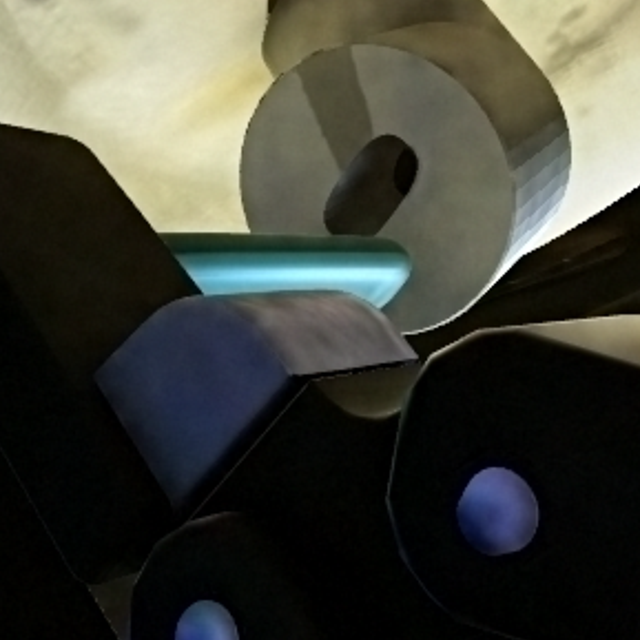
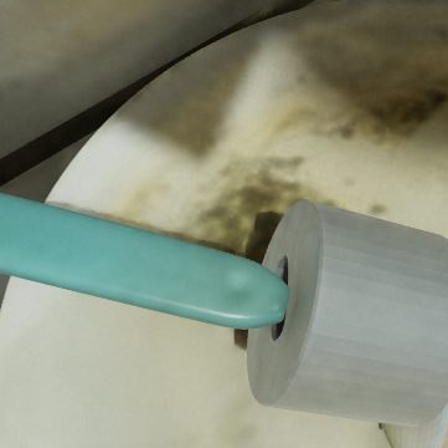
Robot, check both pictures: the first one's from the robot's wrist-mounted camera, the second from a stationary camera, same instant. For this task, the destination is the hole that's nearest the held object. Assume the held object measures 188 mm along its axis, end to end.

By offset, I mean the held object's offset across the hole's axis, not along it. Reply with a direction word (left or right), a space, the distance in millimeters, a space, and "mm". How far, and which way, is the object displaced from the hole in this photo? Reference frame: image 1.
right 4.8 mm

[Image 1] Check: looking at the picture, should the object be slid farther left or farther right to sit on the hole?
Farther left

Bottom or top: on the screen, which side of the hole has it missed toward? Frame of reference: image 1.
bottom

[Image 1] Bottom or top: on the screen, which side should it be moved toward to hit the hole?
top

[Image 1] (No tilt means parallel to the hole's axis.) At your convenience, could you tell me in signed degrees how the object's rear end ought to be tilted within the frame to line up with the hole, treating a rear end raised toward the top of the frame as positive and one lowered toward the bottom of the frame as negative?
-15°

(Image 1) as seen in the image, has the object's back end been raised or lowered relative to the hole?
it's been raised.

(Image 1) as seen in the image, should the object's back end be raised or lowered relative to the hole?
it should be lowered.

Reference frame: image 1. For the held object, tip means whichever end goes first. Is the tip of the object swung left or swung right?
It's swung right.
